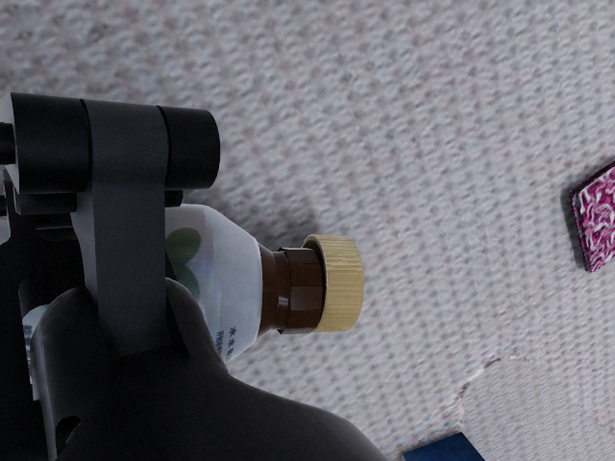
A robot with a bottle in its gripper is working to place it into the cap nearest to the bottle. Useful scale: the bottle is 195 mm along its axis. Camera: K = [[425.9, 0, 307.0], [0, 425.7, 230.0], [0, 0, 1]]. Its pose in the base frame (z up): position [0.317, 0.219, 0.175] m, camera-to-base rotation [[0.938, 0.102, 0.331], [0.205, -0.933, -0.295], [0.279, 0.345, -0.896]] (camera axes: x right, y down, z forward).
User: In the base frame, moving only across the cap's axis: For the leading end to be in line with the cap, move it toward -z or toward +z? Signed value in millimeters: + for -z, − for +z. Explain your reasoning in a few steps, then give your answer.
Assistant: Move toward the bottom of the picture ≈ -2.9 mm, along [0.05, -0.89, 0.46]
Move away from the viewer ≈ 2.0 mm, along [0.03, -0.46, -0.89]
z: -2.9 × 0.46 + 2.0 × -0.89 = -3.1 mm
=> +3.1

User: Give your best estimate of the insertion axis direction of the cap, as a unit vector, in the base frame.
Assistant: [1.00, 0.06, 0.00]

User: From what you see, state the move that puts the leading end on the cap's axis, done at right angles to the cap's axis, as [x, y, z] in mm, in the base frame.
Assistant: [-0.1, 1.6, -3.1]

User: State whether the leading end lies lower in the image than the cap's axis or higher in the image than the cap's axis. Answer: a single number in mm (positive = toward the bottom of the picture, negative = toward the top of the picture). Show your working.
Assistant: Leading end at [308, 290], cap at [309, 282]
Gap along the axis ≈ 1.1 mm
Pushed straight in, it lands at [311, 290]
Its miss has a component of 7.4 px toward the bottom of the picture
Scale that way ≈ 2.59 px/mm
Offset = 7.4 / 2.59 = 2.9 mm
=> +2.9

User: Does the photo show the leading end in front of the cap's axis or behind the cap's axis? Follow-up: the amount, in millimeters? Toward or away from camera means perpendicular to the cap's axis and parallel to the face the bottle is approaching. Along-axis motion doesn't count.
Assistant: in front, 2.0 mm

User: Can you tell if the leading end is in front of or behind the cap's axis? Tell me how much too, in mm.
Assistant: in front, 2.0 mm
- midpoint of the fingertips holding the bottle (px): [50, 272]
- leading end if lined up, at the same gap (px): [306, 282]
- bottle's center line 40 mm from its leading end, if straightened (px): [202, 289]
